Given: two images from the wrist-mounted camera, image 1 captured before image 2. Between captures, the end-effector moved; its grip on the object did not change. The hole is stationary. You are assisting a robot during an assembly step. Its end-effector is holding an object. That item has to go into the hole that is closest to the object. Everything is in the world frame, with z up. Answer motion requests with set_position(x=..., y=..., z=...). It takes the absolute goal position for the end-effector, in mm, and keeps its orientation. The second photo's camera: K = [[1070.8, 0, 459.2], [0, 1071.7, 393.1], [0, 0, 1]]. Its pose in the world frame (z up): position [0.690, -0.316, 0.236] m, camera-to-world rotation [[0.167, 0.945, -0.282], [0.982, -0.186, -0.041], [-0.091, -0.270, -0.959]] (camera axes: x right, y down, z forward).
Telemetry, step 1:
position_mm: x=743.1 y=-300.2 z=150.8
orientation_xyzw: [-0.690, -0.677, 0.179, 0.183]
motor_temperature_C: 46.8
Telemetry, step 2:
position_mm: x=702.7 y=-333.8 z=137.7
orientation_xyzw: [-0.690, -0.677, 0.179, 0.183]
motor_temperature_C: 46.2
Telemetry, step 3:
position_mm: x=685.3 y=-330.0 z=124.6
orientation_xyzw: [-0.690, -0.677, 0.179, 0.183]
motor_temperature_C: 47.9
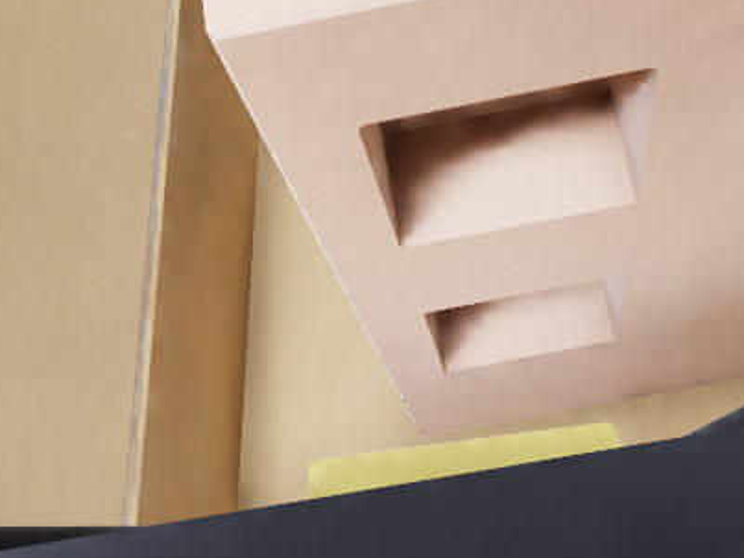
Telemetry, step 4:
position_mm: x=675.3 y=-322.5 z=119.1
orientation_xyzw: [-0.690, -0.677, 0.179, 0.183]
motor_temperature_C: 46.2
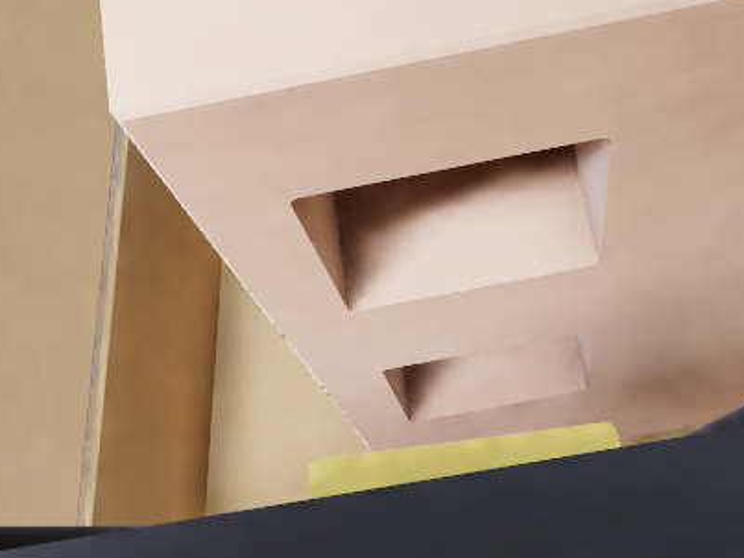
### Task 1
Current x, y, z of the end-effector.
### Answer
x=675.3 y=-322.5 z=119.1

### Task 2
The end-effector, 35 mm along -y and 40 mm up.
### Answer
set_position(x=675.3, y=-357.5, z=159.1)

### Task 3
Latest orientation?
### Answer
[-0.690, -0.677, 0.179, 0.183]

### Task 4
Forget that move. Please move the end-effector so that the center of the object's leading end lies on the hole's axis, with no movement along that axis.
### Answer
set_position(x=675.3, y=-317.4, z=118.8)
